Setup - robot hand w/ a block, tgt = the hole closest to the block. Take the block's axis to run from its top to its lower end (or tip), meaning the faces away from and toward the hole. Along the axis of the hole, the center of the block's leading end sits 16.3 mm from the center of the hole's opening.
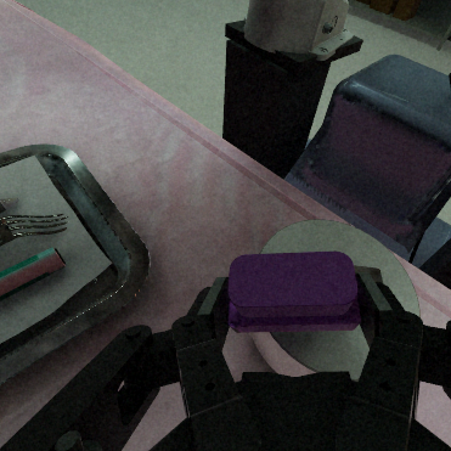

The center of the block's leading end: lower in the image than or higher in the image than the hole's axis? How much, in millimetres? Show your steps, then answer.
Lower end at x=292, y=301, hole at x=337, y=285
Gap along the axis ≈ 16.3 mm
Pushed straight in, it lands at x=286, y=312
Its miss has a component of 31.1 px toward the bottom of the picture
Scale that way ≈ 1.56 px/mm
Offset = 31.1 / 1.56 = 19.9 mm
Answer: Lower, 19.9 mm
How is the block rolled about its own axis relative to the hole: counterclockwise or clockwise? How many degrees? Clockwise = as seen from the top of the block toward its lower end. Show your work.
Across its lower end, its midline runs from x=235, y=302 to x=351, y=299
Matched to the hole, that would run from x=235, y=299 to x=351, y=302
So it's rolled about 3° counterclockwise
Answer: Counterclockwise, 3°
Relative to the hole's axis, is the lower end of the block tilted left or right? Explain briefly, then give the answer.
Lower end at x=292, y=301
30 mm back along its center line: x=291, y=283
If it were straight, that would be at x=305, y=274
The difference has a component of 14.6 px left
At about 2.09 px/mm, that's 14.6 / 2.09 = 7.0 mm
Its top leans asin(7.0 / 30) = 13° that way, so its lower end points right
Answer: Right
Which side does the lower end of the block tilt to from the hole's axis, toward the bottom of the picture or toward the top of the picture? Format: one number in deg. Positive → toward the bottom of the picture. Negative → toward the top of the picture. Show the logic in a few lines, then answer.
Lower end at x=292, y=301
30 mm back along its center line: x=291, y=283
If it were straight, that would be at x=305, y=274
The difference has a component of 9.0 px toward the bottom of the picture
At about 1.96 px/mm, that's 9.0 / 1.96 = 4.6 mm
Its top leans asin(4.6 / 30) = 9° that way, so its lower end points toward the top of the picture
Answer: -9
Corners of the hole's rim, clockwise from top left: x=288, y=257, x=379, y=268, x=390, y=315, x=288, y=304
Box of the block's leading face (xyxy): [233, 271, 355, 332]
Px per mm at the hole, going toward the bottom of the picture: 1.5
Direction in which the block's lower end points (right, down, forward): [0.09, 0.53, 0.84]
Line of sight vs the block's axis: 15°
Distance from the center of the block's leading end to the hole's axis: 39.5 mm
